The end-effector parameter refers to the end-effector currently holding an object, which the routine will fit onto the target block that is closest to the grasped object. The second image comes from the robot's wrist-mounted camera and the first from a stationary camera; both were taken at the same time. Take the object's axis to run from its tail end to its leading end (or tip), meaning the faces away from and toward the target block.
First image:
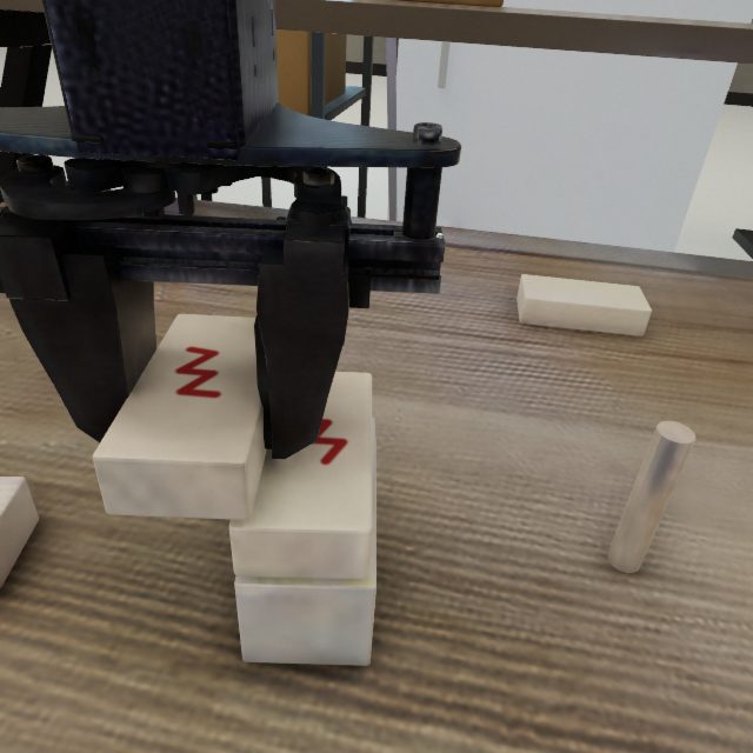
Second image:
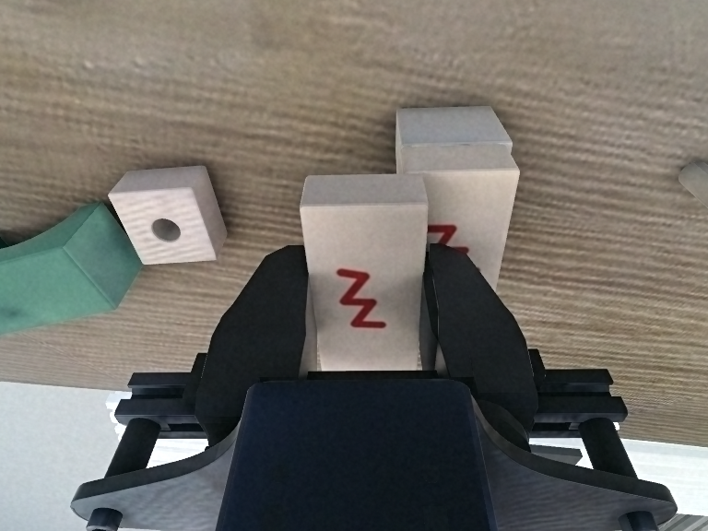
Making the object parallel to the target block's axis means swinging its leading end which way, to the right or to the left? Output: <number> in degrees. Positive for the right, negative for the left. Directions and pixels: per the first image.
0

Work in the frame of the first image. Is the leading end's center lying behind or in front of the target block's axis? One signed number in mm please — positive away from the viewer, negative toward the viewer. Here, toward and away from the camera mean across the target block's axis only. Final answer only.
5.1

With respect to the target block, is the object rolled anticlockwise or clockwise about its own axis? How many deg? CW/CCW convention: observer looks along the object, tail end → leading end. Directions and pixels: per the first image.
0°

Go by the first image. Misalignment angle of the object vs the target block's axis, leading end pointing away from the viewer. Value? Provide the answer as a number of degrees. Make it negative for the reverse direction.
0
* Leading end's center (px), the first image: (211, 427)
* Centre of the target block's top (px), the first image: (312, 435)
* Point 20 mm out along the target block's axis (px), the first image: (312, 365)
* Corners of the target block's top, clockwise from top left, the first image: (269, 366), (373, 371), (373, 532), (226, 527)
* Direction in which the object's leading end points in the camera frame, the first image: [-0.06, 0.84, 0.53]
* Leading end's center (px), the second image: (366, 267)
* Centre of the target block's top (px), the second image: (451, 265)
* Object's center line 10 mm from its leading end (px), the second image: (366, 290)
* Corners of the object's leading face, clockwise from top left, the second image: (305, 174), (423, 171), (412, 337), (324, 339)
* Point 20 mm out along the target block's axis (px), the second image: (462, 315)
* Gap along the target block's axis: 0.7 mm
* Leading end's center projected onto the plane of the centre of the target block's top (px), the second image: (366, 265)
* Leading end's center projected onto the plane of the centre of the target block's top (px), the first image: (211, 430)

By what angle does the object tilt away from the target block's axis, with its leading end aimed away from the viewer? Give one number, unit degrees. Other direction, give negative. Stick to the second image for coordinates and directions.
0

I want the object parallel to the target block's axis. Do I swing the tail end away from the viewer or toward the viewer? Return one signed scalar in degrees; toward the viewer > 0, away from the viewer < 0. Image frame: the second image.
0
